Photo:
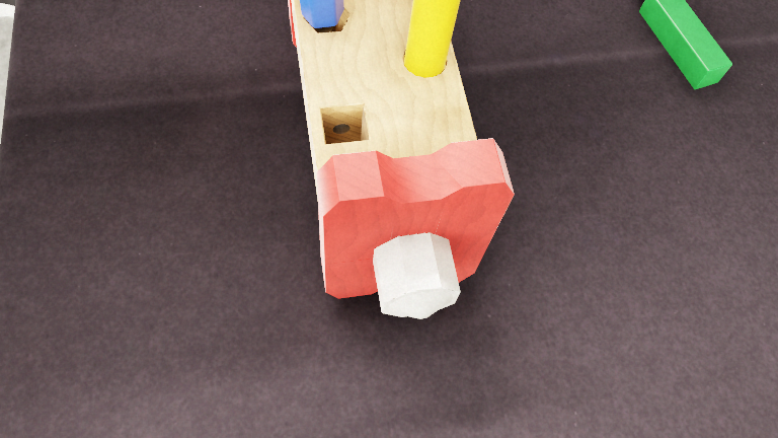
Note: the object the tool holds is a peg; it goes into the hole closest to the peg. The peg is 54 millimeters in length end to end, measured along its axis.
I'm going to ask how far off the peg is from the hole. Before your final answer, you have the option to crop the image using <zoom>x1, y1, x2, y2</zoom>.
<zoom>270, 0, 380, 110</zoom>
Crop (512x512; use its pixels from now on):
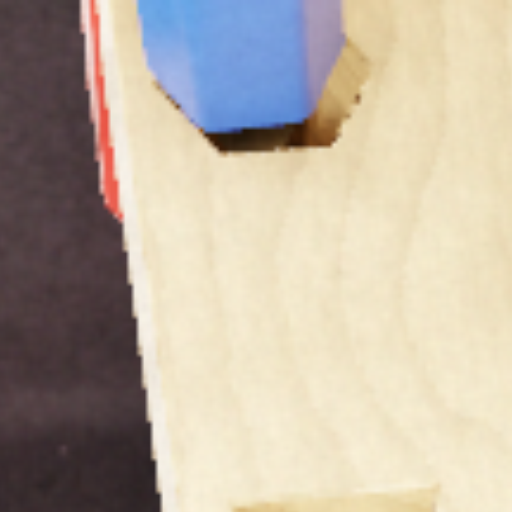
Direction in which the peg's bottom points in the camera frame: [-0.04, 0.26, 0.96]

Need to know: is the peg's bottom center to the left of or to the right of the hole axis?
Left
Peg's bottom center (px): x=245, y=52
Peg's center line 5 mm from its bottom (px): x=241, y=18

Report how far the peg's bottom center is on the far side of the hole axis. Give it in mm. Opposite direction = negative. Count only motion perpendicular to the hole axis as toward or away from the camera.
0.5

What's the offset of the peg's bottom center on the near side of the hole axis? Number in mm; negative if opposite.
-0.5
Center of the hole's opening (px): x=262, y=76

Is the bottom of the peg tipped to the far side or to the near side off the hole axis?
Far side

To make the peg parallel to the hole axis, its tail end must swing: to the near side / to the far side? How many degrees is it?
Far side, 11 degrees
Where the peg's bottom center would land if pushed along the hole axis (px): x=245, y=72
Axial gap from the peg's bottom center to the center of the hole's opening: 2.2 mm
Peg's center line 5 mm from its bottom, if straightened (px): x=244, y=8
